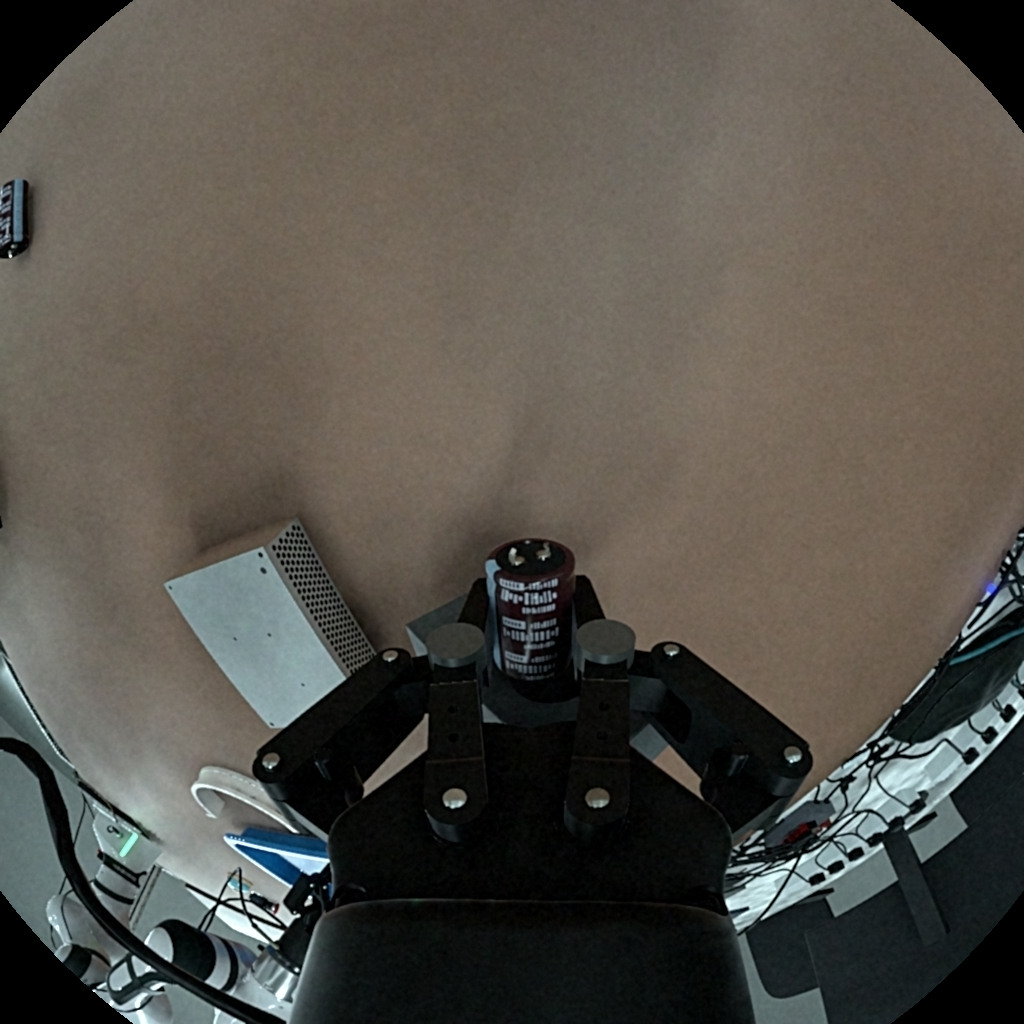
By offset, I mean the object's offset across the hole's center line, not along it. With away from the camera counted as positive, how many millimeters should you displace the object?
-5 mm
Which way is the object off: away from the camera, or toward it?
away
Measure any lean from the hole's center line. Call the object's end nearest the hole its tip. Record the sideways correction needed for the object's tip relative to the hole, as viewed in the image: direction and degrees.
Right, 6°
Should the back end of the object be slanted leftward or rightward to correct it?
It should be slanted leftward.
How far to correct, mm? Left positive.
-7 mm
